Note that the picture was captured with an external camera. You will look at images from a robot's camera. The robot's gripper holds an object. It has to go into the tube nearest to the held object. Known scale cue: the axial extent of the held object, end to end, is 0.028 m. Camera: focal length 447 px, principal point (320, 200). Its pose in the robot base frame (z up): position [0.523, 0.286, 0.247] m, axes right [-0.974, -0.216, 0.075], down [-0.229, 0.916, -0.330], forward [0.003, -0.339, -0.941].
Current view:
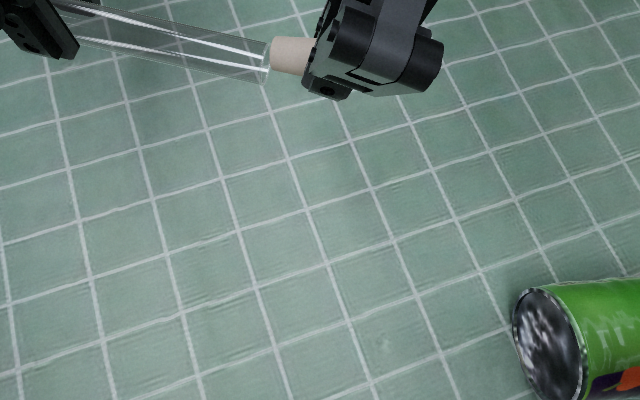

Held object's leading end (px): (274, 53)
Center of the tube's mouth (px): (267, 64)
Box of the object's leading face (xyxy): [268, 35, 279, 70]
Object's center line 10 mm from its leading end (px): (294, 56)
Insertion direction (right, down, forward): [-0.97, -0.22, 0.02]
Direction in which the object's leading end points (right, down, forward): [-0.97, -0.18, 0.15]
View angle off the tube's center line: 79.1°
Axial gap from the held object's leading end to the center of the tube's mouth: 1.7 mm
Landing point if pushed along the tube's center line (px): (270, 52)
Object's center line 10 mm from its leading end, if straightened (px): (295, 57)
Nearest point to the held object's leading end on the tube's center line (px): (270, 65)
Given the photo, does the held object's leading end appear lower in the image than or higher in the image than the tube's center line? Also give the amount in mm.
Higher, 5.8 mm
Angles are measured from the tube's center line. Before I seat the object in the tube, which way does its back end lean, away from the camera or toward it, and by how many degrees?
Toward the camera, by 6.7 degrees.
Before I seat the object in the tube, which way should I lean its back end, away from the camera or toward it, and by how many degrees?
Away from the camera, by 6.7 degrees.
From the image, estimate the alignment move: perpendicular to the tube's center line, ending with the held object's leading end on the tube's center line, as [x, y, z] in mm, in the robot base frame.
[0.0, 6.6, -0.7]
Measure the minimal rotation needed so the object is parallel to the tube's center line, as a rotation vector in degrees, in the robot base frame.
[0, -8, 0]
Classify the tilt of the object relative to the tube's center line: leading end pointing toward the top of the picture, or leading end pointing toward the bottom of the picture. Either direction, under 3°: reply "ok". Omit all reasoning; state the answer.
Down
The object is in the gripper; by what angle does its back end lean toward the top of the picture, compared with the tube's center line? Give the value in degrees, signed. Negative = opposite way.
4.7
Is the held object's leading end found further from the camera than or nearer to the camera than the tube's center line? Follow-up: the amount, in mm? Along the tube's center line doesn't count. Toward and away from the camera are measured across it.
Can't tell exactly from this view: probably between 1.0 mm nearer and 9.0 mm further. A closer look or another angle would help.
